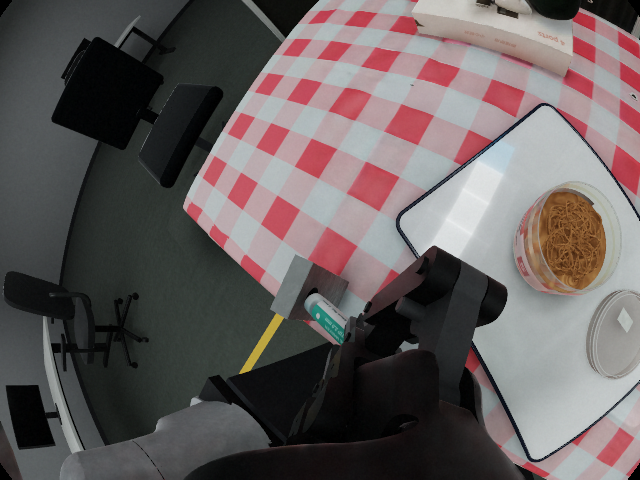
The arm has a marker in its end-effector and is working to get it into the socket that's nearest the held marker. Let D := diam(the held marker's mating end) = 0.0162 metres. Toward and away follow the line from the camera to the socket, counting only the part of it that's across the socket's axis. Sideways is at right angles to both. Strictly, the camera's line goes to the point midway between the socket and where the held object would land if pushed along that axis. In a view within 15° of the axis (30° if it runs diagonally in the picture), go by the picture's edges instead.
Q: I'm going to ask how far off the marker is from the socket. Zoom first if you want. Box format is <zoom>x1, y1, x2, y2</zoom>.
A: <zoom>250, 240, 370, 360</zoom>
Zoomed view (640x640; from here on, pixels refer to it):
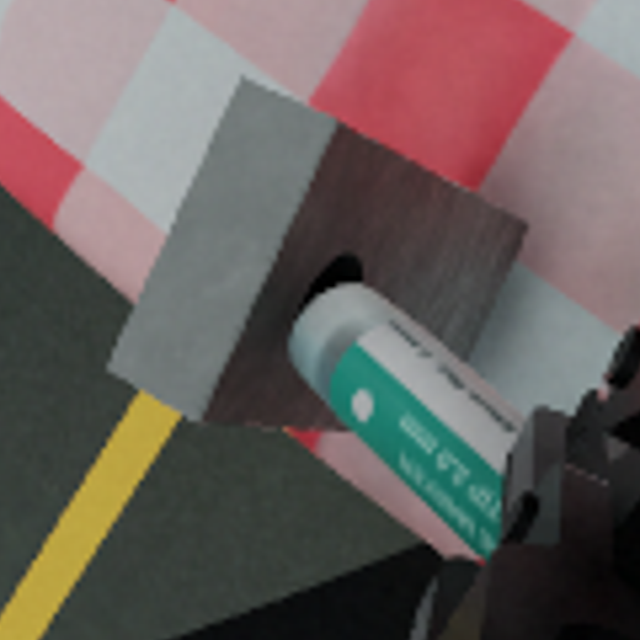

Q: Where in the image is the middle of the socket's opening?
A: (328, 306)

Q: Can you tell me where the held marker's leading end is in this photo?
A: (332, 327)

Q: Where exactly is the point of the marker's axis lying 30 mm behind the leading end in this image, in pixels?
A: (462, 448)

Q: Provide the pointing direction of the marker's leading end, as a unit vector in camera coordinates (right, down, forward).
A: [-0.56, -0.35, 0.75]

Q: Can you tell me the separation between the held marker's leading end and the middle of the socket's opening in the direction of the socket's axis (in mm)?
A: 5.6 mm

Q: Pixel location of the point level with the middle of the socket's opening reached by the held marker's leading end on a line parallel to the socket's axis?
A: (300, 310)

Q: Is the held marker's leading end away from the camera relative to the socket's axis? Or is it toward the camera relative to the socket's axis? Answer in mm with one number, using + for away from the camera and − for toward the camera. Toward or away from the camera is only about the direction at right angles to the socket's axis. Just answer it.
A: -7.7

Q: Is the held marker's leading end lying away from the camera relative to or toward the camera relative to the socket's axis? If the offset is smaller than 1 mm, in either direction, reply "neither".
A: Toward

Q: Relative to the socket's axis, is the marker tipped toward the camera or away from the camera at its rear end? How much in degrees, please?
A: Toward, 19°

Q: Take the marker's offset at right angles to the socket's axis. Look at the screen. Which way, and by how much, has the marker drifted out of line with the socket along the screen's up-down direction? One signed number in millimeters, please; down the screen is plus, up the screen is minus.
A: +2.3 mm

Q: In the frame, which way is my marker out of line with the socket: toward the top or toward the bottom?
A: bottom

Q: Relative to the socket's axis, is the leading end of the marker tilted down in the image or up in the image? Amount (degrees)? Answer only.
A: Up, 12°
